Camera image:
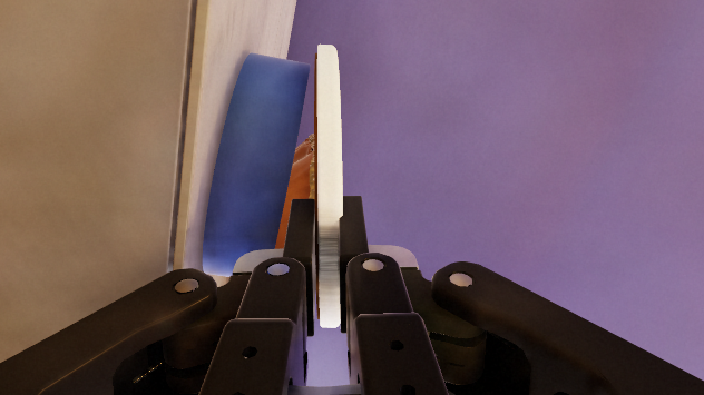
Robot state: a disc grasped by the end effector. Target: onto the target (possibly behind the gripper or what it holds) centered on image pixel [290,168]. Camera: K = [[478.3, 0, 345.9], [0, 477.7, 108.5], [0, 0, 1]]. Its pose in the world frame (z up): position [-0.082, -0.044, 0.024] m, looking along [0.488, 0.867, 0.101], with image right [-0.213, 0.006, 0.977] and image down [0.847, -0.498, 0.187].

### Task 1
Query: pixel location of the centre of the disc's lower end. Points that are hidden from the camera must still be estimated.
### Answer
(316, 180)
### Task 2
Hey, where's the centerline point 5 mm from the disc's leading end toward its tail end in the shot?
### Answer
(329, 180)
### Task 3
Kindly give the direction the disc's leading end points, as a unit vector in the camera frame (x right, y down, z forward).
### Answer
[-1.00, 0.01, -0.05]
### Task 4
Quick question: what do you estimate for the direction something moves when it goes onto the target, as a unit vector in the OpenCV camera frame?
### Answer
[-0.98, -0.19, -0.10]
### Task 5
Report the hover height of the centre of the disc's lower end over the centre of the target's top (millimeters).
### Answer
10.4 mm
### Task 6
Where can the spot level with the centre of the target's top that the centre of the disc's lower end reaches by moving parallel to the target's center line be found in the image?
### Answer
(290, 175)
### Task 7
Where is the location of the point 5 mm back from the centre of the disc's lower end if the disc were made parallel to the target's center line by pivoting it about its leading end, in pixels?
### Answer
(329, 182)
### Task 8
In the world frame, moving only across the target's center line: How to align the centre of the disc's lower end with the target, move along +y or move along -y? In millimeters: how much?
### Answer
+y, 22.1 mm
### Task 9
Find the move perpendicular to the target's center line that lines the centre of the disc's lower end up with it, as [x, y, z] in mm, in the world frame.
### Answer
[13.6, 22.1, 0.0]
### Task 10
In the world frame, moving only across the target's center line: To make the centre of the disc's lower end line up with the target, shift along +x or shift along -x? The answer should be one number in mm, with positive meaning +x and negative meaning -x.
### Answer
13.6
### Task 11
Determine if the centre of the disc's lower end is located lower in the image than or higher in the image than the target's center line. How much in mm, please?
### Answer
lower, 2.9 mm
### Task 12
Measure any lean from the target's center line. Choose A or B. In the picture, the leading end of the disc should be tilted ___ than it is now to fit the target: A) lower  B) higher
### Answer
B
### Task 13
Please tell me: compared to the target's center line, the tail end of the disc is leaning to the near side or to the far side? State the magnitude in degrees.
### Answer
near side, 5°
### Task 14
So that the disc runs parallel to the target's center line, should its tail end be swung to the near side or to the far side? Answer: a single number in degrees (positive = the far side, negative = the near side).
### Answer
5
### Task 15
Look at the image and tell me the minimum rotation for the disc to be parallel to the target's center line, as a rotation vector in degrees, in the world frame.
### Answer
[3, 11, 0]
